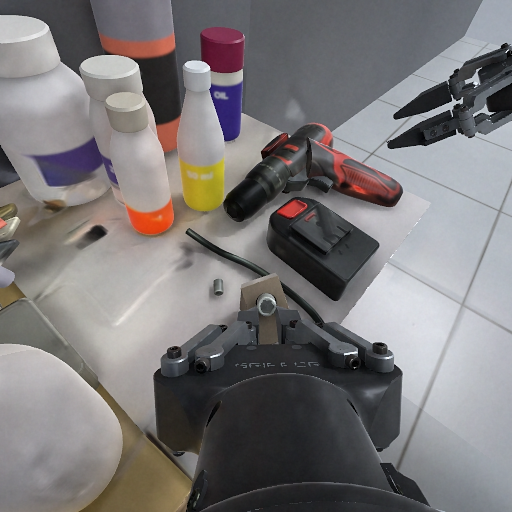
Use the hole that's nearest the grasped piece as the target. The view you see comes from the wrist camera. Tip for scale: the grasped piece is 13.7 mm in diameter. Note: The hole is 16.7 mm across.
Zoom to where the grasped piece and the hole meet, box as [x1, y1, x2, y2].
[200, 250, 300, 350]
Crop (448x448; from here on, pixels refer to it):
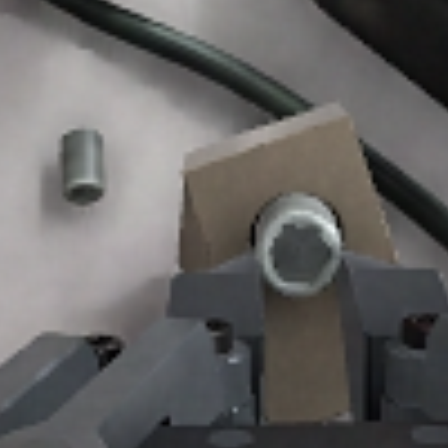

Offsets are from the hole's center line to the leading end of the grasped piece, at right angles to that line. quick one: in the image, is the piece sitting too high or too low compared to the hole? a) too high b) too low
a

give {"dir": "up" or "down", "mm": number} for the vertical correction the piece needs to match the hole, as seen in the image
{"dir": "down", "mm": 1.5}

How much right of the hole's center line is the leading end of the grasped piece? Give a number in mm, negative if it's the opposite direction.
-0.3

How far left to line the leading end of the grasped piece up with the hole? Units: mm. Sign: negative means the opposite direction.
-0.3

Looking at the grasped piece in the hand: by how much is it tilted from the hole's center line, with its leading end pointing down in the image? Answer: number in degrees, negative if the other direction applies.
-2
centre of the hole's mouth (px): (297, 240)
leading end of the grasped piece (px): (296, 232)
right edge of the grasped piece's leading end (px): (336, 232)
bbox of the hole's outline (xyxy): [249, 192, 346, 289]
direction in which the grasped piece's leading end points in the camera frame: [0.01, -0.06, 1.00]
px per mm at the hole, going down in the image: 5.8
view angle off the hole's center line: 10°
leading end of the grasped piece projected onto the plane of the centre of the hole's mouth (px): (296, 231)
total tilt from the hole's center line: 2°
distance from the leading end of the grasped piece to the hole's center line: 1.6 mm
